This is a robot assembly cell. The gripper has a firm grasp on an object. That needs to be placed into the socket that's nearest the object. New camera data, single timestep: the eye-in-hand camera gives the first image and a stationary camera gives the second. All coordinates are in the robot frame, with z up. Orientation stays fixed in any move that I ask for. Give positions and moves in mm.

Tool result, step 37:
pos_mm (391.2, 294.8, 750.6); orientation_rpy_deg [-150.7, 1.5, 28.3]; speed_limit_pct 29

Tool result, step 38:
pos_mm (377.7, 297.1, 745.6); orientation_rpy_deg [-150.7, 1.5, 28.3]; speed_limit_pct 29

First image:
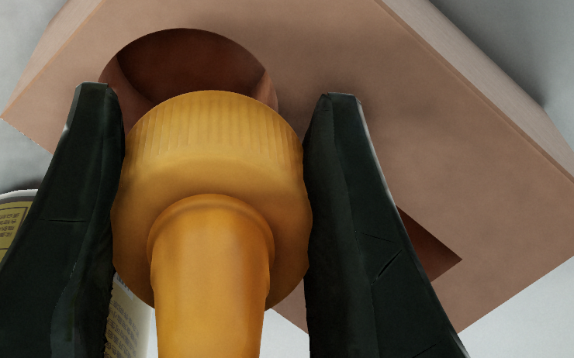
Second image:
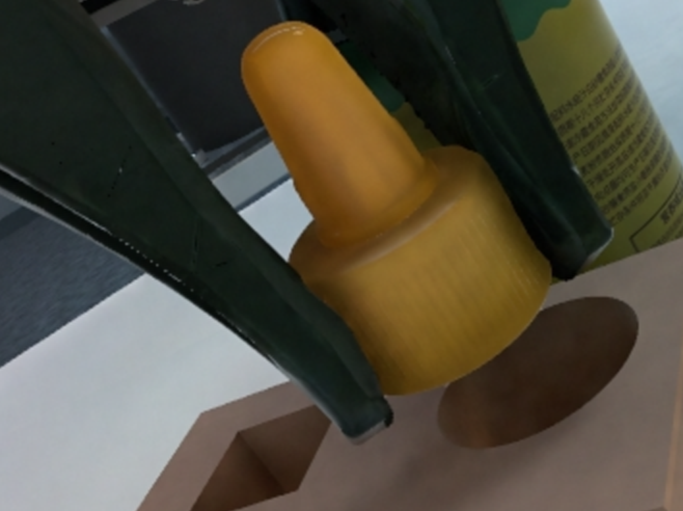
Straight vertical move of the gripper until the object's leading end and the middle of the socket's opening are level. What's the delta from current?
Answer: (0.0, 0.0, -11.4)

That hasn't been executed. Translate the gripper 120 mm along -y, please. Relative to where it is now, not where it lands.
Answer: (0.0, -120.0, 0.0)
